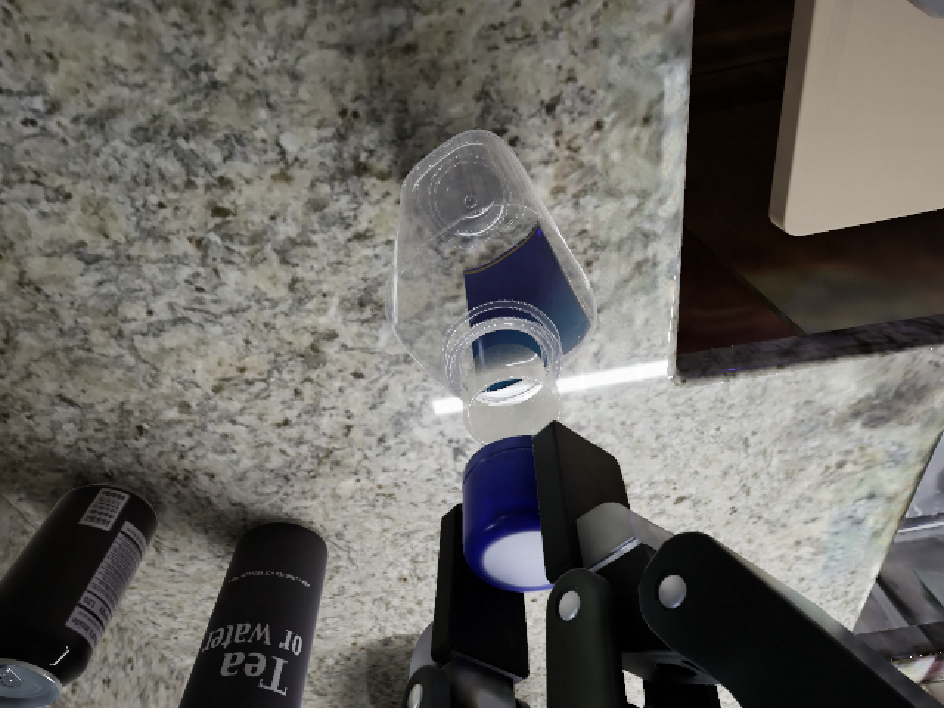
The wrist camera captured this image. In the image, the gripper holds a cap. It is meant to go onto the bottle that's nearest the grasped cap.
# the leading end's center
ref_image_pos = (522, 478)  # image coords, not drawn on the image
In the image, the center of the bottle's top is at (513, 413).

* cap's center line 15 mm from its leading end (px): (528, 528)
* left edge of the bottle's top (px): (463, 423)
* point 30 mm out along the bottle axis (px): (532, 508)
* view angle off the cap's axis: 49°
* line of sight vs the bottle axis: 41°
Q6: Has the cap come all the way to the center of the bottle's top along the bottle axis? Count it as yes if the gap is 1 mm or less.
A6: no
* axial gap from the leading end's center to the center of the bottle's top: 8.3 mm
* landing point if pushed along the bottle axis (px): (518, 454)
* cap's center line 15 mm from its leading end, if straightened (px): (532, 527)
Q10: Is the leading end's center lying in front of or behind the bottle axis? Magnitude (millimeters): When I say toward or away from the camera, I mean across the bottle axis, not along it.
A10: 14.6 mm behind
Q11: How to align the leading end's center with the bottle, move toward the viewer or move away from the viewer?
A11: toward
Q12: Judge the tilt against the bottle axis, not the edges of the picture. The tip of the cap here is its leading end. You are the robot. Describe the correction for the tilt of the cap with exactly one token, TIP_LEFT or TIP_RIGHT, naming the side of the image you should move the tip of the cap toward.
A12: TIP_LEFT
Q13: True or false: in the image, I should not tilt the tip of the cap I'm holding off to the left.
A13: False
